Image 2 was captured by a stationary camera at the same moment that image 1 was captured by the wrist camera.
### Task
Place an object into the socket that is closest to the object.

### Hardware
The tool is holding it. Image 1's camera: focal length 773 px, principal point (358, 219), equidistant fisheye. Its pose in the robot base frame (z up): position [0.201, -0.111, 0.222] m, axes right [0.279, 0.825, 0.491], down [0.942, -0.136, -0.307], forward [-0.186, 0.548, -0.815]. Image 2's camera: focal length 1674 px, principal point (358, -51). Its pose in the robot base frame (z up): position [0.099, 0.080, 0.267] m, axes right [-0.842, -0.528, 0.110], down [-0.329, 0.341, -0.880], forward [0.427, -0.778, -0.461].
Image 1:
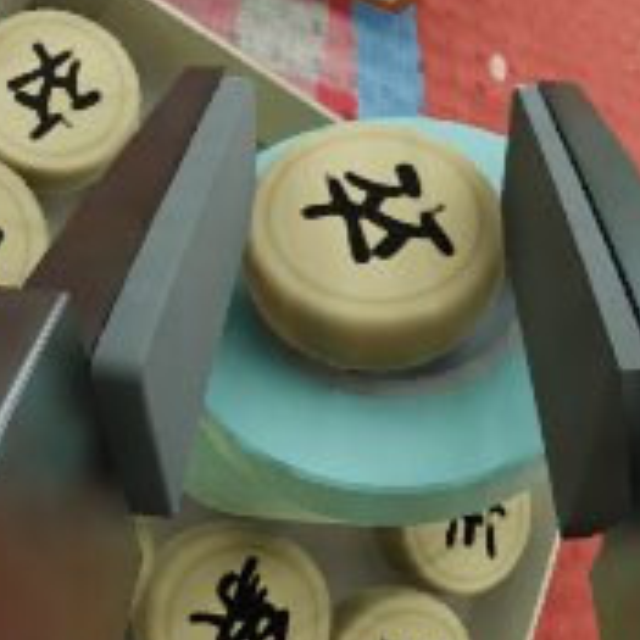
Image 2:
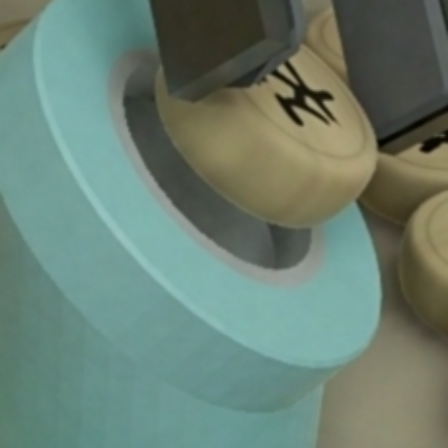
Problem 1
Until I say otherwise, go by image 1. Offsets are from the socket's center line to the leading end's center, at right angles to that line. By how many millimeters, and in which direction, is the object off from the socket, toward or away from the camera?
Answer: 2 mm toward the camera
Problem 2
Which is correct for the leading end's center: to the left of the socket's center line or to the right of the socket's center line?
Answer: left
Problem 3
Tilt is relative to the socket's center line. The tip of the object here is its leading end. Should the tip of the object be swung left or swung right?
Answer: It should be swung right.
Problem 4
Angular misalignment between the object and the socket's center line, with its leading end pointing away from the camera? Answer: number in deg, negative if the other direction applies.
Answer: 4
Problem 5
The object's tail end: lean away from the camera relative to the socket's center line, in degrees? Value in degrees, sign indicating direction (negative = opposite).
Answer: -4
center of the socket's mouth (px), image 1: (396, 267)
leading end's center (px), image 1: (372, 271)
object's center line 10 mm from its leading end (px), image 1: (375, 215)
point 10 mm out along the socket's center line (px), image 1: (396, 207)
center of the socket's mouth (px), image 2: (220, 163)
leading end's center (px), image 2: (238, 149)
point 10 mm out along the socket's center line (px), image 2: (277, 113)
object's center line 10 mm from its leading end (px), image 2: (289, 93)
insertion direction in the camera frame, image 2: [-0.70, 0.64, 0.32]
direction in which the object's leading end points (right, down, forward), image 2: [-0.63, 0.70, 0.32]
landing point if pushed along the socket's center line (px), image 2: (230, 156)
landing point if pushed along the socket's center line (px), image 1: (372, 279)
